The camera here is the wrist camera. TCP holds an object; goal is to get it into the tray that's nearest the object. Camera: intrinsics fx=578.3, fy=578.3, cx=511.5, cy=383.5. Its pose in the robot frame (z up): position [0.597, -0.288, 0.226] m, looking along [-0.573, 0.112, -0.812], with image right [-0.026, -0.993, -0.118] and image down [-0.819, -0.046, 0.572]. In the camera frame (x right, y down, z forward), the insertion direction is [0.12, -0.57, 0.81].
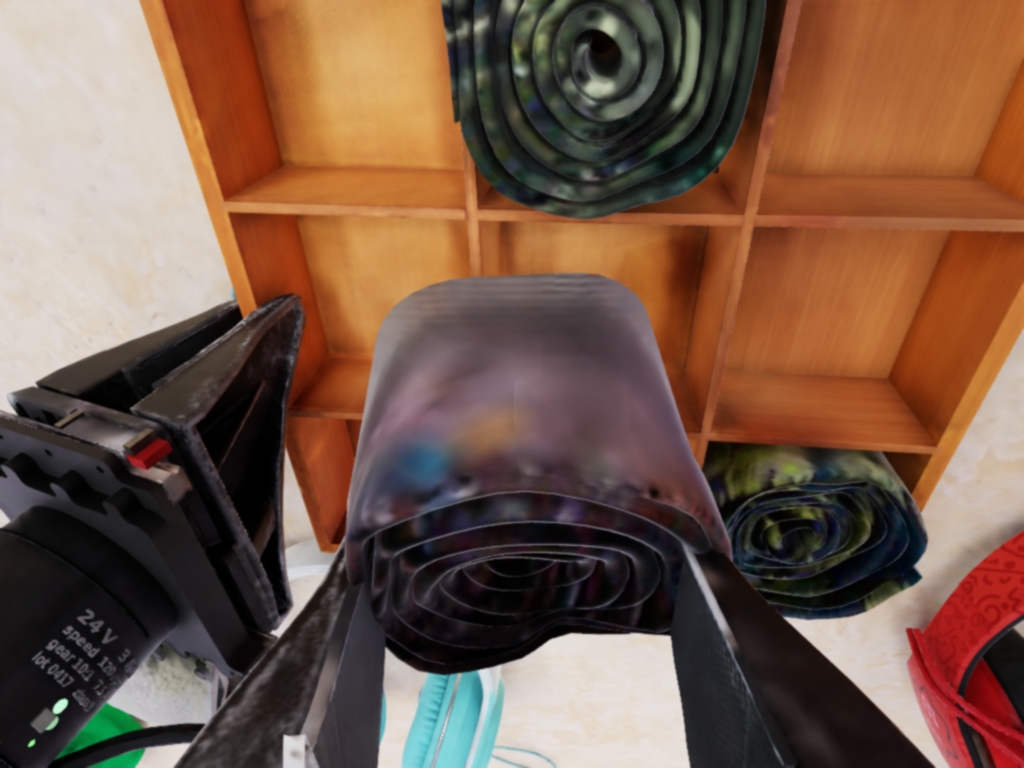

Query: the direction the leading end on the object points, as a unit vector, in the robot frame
[0.20, 0.15, -0.97]
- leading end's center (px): (515, 382)
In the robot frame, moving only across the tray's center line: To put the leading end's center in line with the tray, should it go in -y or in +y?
-y
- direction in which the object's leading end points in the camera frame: [-0.04, -0.73, 0.69]
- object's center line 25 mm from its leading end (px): (519, 447)
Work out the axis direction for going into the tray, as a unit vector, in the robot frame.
[0.00, 0.00, -1.00]
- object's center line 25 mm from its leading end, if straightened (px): (505, 434)
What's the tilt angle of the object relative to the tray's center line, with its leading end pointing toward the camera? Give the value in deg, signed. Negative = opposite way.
11
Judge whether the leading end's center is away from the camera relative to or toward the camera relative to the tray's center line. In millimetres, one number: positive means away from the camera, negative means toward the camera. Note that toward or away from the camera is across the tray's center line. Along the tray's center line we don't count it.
1
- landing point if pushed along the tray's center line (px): (525, 333)
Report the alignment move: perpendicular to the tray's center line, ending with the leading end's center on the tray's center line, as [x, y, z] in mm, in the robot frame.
[-0.4, -26.0, 0.0]
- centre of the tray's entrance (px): (599, 336)
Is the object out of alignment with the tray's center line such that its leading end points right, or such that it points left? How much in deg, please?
10 deg left
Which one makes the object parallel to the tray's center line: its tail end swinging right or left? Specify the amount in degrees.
10 deg left
